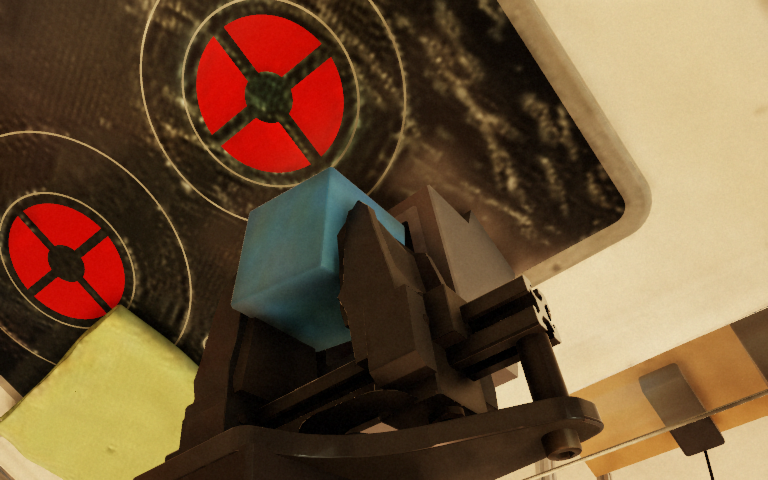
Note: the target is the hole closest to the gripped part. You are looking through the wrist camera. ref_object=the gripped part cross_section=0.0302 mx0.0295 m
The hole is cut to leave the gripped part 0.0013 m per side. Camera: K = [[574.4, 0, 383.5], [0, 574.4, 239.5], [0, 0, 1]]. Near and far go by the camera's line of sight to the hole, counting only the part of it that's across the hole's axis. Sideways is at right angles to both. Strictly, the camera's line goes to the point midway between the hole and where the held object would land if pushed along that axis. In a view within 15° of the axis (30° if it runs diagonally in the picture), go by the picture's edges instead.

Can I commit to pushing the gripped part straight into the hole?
Not yet. Twist the gripped part 10° anticlockwise, as seen from its back end. Then guide it straight in.
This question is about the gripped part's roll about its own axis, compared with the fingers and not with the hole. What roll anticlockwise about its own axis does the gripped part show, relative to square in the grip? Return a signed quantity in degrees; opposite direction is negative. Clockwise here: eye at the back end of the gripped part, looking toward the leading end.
-9
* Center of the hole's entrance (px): x=368, y=291
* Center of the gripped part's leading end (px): x=362, y=289
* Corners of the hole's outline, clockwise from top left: x=320, y=273, x=407, y=219, x=428, y=313, x=326, y=367
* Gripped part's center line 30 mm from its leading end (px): x=282, y=236
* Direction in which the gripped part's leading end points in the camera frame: [0.61, 0.48, 0.63]
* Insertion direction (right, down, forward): [0.60, 0.48, 0.64]
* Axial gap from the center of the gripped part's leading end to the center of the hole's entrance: 2.3 mm
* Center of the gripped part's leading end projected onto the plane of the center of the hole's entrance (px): x=367, y=293
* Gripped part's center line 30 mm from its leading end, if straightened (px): x=282, y=236
